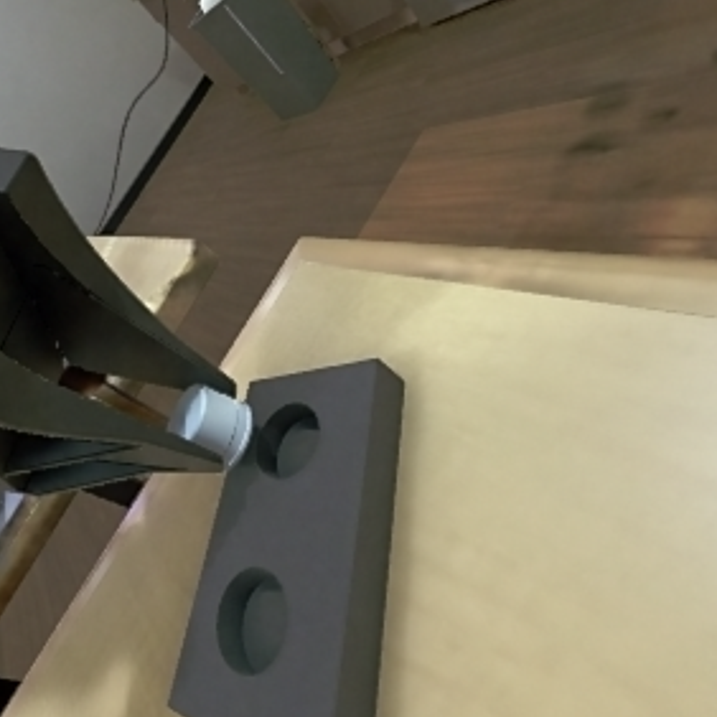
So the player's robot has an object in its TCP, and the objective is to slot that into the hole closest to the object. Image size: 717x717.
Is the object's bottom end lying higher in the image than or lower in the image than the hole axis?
lower
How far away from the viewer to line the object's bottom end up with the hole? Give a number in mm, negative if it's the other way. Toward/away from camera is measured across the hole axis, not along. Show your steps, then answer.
Leading end at [230, 437], hole at [286, 439]
Gap along the axis ≈ 10.8 mm
Pushed straight in, it lands at [247, 446]
Its miss has a component of 31.0 px away from the viewer
Scale that way ≈ 1.61 px/mm
Offset = 31.0 / 1.61 = 19.3 mm
Answer: -19.3
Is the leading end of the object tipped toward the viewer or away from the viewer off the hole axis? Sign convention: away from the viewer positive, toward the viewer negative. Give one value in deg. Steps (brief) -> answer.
Leading end at [230, 437]
20 mm back along its center line: [190, 420]
If it were straight, that would be at [195, 418]
The difference has a component of 4.3 px away from the viewer
At about 1.34 px/mm, that's 4.3 / 1.34 = 3.2 mm
Its tail end leans asin(3.2 / 20) = 9° that way, so its leading end points toward the viewer
Answer: -9
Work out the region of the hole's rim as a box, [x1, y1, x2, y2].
[255, 402, 319, 479]
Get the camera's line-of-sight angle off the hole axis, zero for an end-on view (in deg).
46
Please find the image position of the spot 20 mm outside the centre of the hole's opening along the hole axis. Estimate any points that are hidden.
[253, 419]
